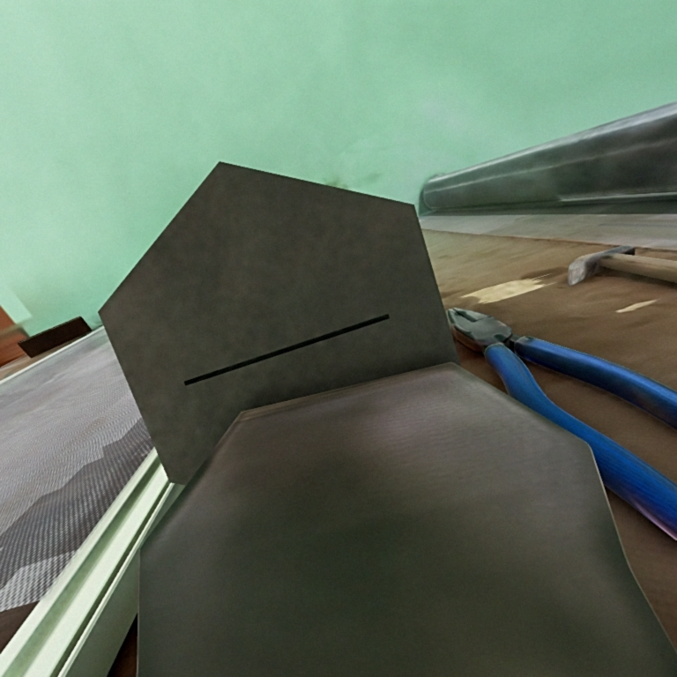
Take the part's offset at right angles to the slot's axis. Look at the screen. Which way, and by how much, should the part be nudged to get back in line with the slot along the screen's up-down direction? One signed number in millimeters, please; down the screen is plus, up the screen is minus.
-14.1 mm

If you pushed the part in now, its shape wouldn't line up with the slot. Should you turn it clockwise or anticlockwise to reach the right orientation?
Turn it anticlockwise.

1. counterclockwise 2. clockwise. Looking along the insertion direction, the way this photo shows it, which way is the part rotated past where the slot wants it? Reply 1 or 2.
2

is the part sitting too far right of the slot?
yes
